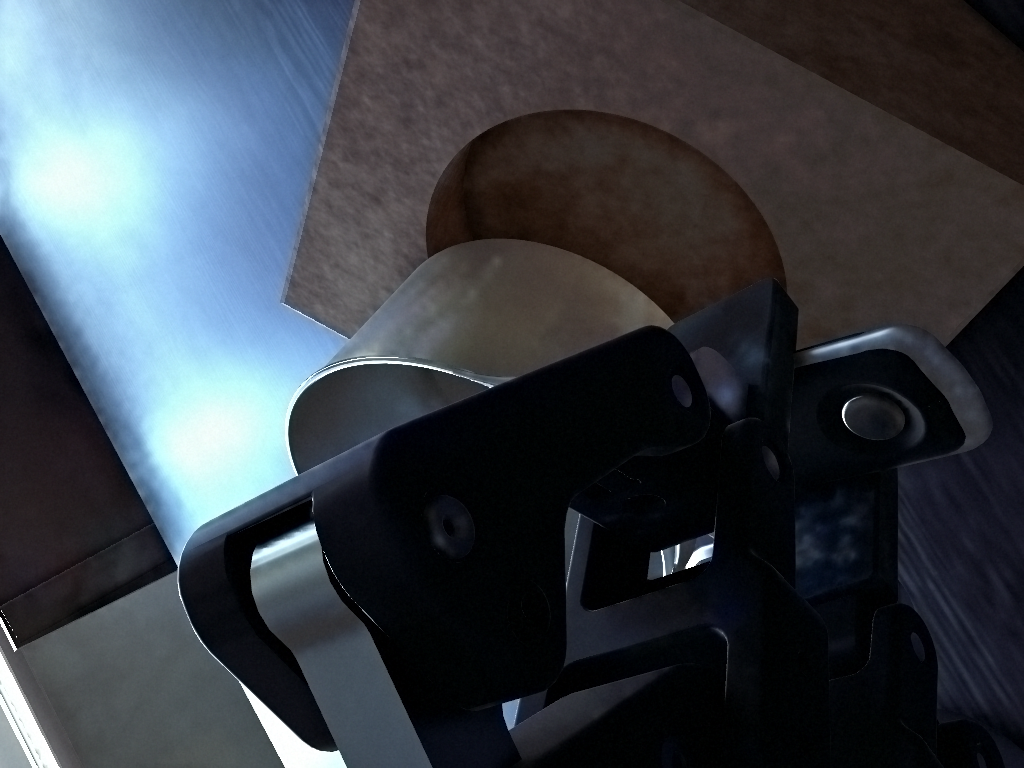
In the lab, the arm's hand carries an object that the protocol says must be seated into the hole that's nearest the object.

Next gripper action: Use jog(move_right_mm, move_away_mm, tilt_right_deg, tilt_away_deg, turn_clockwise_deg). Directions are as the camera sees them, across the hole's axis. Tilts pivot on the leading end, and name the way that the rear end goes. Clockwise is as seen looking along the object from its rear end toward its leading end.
jog(0.0, -24.1, 1, -5, 0)
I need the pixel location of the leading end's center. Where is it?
(549, 371)
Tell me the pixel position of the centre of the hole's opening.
(597, 281)
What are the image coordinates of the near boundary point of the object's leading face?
(606, 263)
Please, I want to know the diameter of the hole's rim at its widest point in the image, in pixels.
377 px
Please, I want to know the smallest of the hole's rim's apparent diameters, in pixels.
292 px
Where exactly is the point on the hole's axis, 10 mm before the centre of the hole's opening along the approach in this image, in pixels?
(583, 308)
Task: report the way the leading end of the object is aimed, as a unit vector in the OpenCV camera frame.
[0.40, -0.67, 0.62]
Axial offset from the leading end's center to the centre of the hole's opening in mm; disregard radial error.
8 mm
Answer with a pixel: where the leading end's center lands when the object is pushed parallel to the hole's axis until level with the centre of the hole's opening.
(560, 350)
